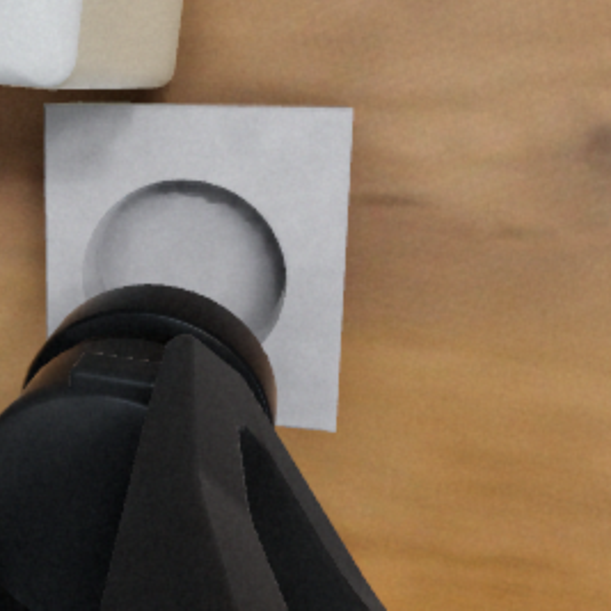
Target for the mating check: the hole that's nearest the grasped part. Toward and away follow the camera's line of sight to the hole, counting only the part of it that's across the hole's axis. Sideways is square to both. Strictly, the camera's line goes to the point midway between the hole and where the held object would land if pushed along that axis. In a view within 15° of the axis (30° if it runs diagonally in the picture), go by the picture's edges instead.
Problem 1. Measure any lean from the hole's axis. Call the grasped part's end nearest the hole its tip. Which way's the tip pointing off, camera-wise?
Toward the camera.
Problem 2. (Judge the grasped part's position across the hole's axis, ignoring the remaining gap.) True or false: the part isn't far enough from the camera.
False
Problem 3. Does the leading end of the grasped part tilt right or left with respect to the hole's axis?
Left
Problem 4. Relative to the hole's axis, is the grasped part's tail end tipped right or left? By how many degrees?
4° right
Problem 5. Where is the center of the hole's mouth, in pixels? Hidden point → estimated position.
[181, 280]
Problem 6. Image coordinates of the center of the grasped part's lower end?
[155, 392]
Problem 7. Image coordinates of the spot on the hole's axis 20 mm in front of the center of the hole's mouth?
[165, 306]
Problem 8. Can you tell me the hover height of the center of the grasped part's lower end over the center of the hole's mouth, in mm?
29
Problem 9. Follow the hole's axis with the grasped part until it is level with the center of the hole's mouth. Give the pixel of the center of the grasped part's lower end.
[180, 338]
